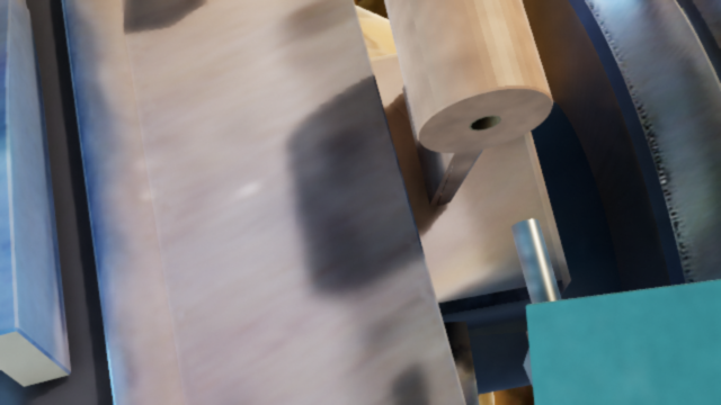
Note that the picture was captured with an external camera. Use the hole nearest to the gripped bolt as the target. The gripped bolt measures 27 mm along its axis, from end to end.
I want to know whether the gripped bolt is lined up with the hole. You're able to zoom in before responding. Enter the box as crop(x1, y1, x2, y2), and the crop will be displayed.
crop(351, 20, 721, 390)
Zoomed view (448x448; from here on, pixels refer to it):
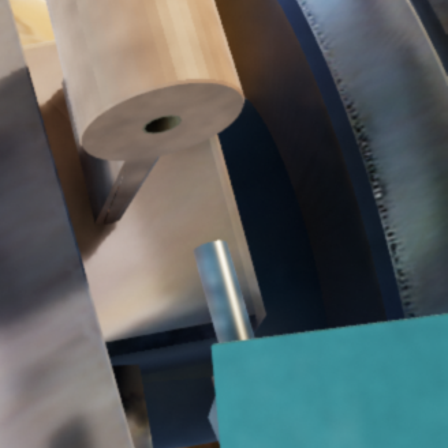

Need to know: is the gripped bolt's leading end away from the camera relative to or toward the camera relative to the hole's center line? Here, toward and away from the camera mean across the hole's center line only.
toward

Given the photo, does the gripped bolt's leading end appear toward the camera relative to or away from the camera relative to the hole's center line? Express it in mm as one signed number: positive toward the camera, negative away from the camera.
+6

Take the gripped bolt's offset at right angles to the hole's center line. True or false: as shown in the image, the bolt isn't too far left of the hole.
True

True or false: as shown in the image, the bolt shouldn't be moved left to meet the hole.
False

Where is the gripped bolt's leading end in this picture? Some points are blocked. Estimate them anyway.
[209, 246]

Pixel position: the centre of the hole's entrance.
[161, 124]

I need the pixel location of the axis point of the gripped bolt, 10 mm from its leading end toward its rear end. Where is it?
[225, 301]

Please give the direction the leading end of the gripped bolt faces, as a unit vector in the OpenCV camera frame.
[-0.19, -0.92, 0.34]

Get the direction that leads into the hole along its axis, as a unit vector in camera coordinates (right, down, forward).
[-0.19, -0.92, 0.35]

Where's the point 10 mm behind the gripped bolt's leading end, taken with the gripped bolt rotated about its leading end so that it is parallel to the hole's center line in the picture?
[225, 301]

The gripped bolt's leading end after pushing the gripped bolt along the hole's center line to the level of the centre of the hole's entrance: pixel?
[171, 108]
